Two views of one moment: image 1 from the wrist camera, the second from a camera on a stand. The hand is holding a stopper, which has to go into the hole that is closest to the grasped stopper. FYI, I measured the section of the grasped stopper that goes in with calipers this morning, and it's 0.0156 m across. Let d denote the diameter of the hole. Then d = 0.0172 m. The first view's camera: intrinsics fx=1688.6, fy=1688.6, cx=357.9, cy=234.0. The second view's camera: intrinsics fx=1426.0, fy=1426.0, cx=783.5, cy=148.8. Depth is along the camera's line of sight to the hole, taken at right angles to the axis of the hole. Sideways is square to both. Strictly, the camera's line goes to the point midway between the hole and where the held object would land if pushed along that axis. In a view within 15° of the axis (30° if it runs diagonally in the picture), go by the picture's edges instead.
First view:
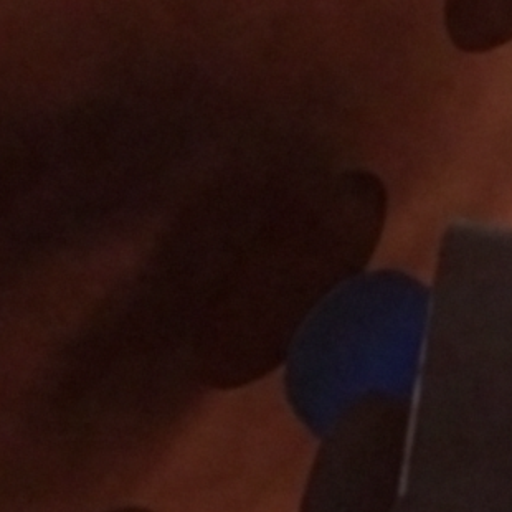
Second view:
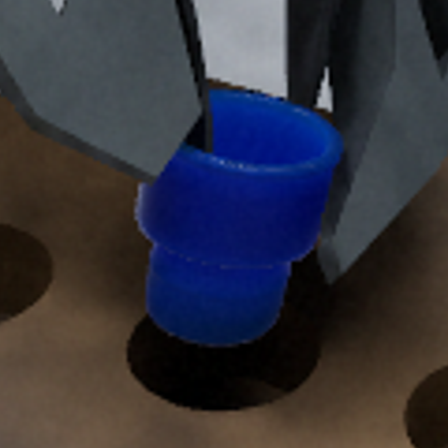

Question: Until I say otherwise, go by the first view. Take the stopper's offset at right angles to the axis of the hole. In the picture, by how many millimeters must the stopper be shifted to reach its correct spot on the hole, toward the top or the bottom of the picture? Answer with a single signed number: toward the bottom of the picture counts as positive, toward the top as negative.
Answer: -0.7 mm

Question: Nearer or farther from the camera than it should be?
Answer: farther

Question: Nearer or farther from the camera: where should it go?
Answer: nearer

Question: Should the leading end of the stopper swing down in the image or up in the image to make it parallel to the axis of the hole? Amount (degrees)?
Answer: 1° up

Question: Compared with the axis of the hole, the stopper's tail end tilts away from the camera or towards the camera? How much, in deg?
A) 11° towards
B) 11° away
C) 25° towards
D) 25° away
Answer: A

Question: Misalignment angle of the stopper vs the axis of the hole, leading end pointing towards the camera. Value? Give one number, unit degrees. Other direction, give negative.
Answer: -11
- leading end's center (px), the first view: [345, 339]
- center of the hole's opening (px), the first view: [293, 282]
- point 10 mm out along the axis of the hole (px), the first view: [407, 377]
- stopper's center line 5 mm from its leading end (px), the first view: [398, 382]
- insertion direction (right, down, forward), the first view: [-0.71, -0.57, 0.41]
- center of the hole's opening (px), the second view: [225, 347]
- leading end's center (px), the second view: [210, 317]
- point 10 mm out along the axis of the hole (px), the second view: [229, 265]
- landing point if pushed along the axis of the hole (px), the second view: [209, 354]
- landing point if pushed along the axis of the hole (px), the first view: [294, 296]

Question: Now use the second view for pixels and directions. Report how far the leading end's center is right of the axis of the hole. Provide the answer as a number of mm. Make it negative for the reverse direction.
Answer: -1.5

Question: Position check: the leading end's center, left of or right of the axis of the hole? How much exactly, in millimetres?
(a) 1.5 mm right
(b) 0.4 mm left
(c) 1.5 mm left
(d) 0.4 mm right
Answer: c

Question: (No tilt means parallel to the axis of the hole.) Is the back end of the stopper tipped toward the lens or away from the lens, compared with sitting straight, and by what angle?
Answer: Away from the lens, 9°

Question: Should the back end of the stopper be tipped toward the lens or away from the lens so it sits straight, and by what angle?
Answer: Toward the lens, 9°
